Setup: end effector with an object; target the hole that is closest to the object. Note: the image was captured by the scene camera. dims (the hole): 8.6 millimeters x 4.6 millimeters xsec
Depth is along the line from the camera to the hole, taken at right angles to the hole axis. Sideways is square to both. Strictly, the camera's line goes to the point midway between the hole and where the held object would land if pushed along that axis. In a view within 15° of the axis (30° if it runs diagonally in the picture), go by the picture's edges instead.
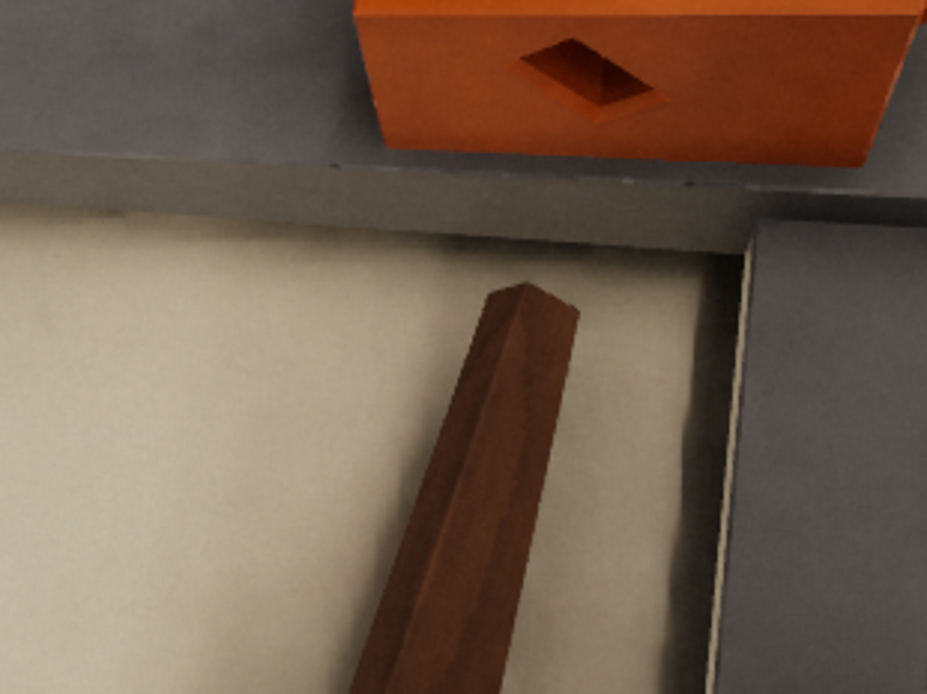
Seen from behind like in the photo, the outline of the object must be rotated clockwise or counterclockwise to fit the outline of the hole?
clockwise
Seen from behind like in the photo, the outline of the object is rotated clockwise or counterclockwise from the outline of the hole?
counterclockwise
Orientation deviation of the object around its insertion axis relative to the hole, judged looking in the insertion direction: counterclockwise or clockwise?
counterclockwise
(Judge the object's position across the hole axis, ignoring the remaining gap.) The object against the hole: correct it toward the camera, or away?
toward the camera
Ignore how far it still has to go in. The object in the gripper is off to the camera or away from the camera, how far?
Away from the camera, 1.6 mm.
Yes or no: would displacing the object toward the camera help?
Yes
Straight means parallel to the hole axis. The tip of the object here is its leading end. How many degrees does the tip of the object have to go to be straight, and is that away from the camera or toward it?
4.4°, toward the camera
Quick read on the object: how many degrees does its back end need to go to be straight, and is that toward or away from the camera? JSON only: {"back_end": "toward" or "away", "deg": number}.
{"back_end": "away", "deg": 4.4}
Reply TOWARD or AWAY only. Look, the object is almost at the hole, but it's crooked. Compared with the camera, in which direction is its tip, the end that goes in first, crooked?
AWAY
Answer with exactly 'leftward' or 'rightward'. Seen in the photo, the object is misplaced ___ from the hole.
leftward
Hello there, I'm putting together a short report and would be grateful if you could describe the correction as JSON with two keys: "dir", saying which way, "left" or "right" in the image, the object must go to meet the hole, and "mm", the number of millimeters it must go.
{"dir": "right", "mm": 1.5}
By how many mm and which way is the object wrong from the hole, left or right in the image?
1.5 mm left
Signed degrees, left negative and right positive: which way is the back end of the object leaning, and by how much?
-6.9°
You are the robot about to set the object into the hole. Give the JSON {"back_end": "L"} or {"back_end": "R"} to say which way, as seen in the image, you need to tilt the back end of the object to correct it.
{"back_end": "R"}
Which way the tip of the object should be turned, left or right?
It should be turned to the left.
